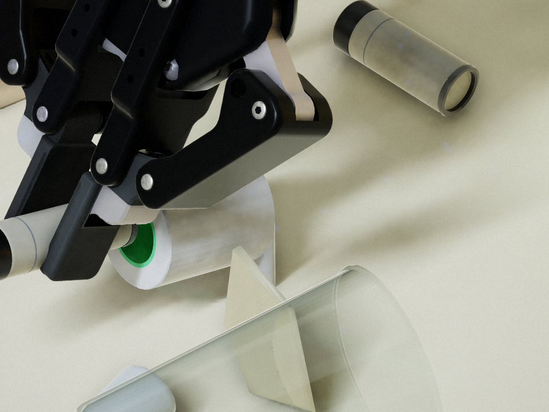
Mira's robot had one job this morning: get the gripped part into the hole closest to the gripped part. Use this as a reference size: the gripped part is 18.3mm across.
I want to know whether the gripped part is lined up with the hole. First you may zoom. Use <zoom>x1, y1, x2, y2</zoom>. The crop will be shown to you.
<zoom>0, 70, 220, 290</zoom>
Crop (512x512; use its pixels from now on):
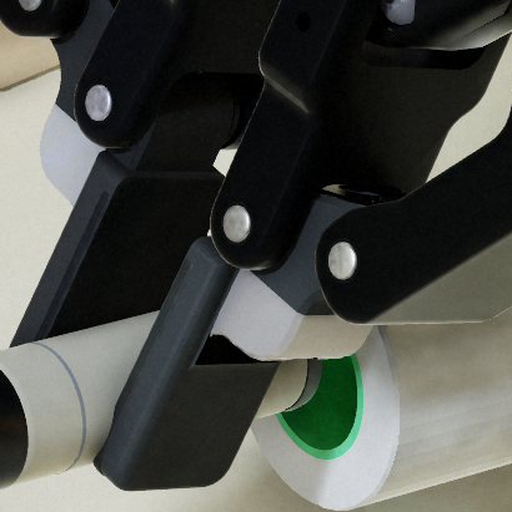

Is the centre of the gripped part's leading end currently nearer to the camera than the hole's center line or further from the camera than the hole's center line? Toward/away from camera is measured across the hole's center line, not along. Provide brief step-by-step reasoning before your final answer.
Leading end at [282, 345], hole at [311, 375]
Gap along the axis ≈ 4.3 mm
Pushed straight in, it lands at [307, 339]
Its miss has a component of 5.3 px nearer to the camera
Scale that way ≈ 3.96 px/mm
Offset = 5.3 / 3.96 = 1.3 mm
Final answer: nearer

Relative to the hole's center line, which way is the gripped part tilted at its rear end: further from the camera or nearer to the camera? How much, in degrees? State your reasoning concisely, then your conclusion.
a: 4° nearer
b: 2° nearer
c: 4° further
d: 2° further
Leading end at [282, 345]
30 mm back along its center line: [113, 390]
If it were straight, that would be at [104, 391]
The difference has a component of 7.8 px nearer to the camera
At about 3.86 px/mm, that's 7.8 / 3.86 = 2.0 mm
Its rear end leans asin(2.0 / 30) = 4° that way, so its leading end points further from the camera
Final answer: a

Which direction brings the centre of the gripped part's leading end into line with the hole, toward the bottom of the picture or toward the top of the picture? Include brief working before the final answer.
Leading end at [282, 345], hole at [311, 375]
Gap along the axis ≈ 4.3 mm
Pushed straight in, it lands at [307, 339]
Its miss has a component of 36.6 px toward the top of the picture
Scale that way ≈ 7.08 px/mm
Offset = 36.6 / 7.08 = 5.2 mm
Final answer: down

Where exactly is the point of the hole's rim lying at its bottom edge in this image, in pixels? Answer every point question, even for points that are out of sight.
[330, 449]

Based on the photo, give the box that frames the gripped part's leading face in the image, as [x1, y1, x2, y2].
[241, 281, 324, 408]

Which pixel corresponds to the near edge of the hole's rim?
[353, 364]

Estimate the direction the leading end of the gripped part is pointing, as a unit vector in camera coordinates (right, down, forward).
[0.72, -0.20, 0.66]
